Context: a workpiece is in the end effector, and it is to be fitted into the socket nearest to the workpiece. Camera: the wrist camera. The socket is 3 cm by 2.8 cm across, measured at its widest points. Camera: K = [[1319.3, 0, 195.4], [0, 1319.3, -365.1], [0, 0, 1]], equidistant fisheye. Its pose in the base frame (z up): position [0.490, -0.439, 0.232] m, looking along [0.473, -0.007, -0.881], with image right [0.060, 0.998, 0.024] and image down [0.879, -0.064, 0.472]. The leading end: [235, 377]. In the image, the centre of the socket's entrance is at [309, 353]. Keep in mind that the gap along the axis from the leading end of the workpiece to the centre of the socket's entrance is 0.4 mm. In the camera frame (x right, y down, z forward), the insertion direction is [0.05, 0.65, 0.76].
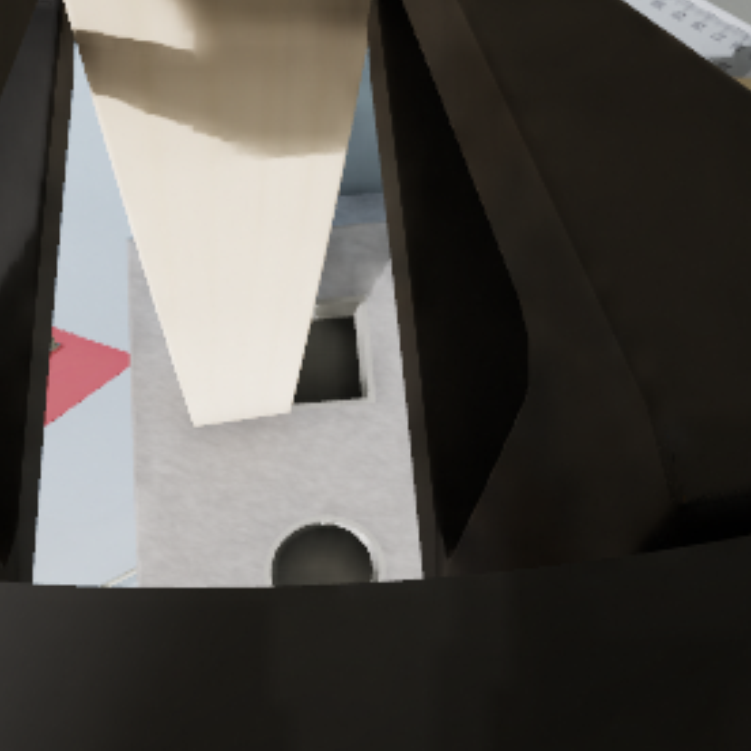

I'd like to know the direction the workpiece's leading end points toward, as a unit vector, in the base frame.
[0.94, -0.01, -0.35]
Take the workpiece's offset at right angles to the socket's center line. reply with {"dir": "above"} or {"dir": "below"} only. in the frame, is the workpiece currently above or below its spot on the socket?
{"dir": "below"}
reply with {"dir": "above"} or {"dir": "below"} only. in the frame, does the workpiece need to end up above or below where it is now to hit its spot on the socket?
{"dir": "above"}
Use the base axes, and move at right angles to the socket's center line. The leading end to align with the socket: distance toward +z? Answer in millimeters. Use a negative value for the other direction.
-5
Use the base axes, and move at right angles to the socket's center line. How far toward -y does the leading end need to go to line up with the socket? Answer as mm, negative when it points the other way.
-20
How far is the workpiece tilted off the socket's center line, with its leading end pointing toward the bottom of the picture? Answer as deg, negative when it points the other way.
1.1
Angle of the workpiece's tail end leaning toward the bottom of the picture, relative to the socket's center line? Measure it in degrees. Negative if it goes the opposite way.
-1.1
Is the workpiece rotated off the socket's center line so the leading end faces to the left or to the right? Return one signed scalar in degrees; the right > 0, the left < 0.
-0.6
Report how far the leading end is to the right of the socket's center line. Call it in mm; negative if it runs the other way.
-20
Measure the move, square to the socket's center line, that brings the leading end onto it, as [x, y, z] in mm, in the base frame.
[-2.0, 20.2, -5.1]
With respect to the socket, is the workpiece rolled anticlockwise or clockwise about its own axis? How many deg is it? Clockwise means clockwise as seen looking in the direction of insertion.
5.6 degrees anticlockwise
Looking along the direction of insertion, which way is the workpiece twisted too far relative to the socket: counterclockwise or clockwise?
counterclockwise
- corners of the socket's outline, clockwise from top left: [250, 309], [360, 300], [368, 398], [256, 406]
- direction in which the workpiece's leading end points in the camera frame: [0.04, 0.66, 0.75]
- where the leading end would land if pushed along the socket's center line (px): [235, 378]
